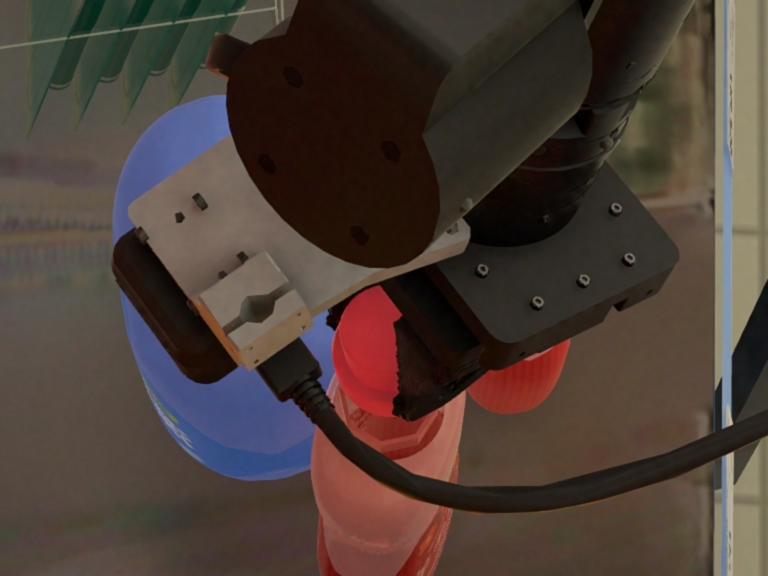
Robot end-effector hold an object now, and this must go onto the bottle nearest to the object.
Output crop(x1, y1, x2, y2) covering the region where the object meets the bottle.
crop(270, 240, 510, 480)
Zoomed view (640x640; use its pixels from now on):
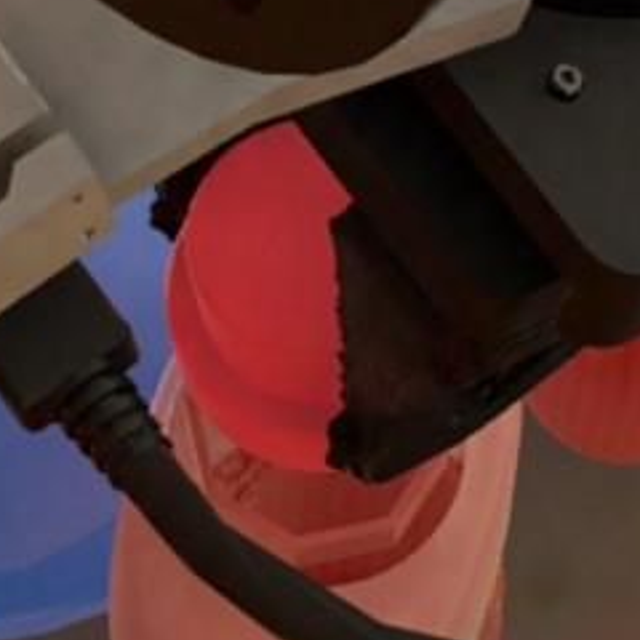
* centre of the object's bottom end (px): x=332, y=320
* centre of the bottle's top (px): x=316, y=422
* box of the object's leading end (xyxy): [172, 171, 492, 472]
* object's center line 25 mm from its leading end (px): x=312, y=240
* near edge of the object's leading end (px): x=330, y=472
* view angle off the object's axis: 21°
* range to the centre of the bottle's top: 67.6 cm
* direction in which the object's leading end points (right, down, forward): [0.09, 0.38, 0.92]
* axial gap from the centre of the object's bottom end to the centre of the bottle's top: 12.3 mm
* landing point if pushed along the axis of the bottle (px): x=331, y=353
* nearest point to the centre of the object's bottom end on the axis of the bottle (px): x=316, y=390
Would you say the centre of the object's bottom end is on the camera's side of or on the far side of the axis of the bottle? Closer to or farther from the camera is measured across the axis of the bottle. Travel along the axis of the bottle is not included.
far side
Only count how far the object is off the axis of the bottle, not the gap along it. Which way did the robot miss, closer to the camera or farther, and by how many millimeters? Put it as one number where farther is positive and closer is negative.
+8.3 mm
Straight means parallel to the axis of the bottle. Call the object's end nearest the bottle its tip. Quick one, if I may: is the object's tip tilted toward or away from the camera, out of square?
Toward
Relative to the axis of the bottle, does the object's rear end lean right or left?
left
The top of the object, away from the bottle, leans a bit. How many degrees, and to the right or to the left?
5° to the left
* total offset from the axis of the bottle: 8.5 mm
